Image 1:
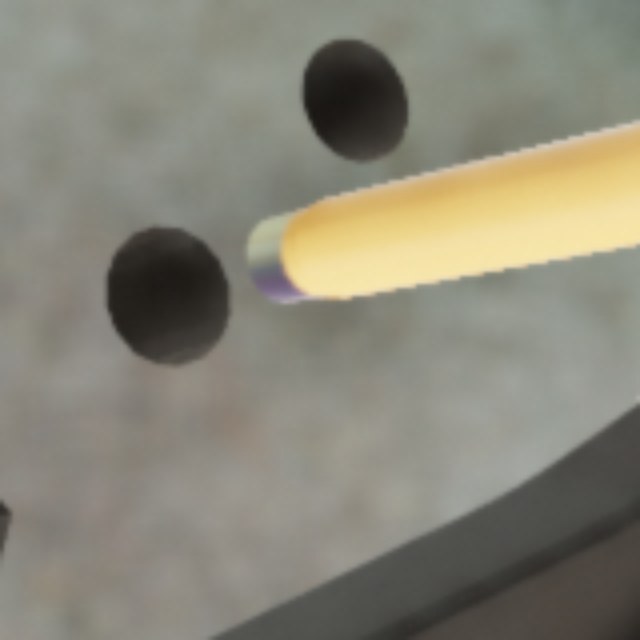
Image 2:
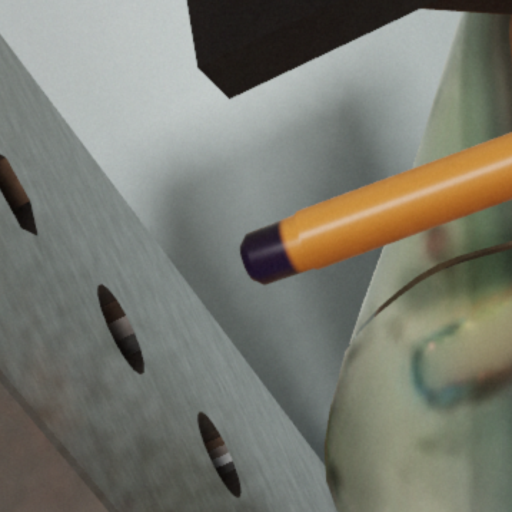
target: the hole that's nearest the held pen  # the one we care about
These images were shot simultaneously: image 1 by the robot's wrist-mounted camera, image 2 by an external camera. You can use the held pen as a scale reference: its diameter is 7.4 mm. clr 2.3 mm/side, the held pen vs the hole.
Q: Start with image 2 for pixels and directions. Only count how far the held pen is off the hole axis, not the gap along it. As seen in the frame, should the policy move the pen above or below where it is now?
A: Below
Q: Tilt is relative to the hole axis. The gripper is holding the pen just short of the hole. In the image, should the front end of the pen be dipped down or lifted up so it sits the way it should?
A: down
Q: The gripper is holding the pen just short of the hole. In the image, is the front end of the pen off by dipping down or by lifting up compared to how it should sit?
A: up
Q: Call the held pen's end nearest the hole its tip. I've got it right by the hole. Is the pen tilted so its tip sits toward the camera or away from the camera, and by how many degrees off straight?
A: Tip away from the camera, 3°
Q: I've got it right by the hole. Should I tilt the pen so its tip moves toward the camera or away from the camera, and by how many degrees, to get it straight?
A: Tip toward the camera, 3°
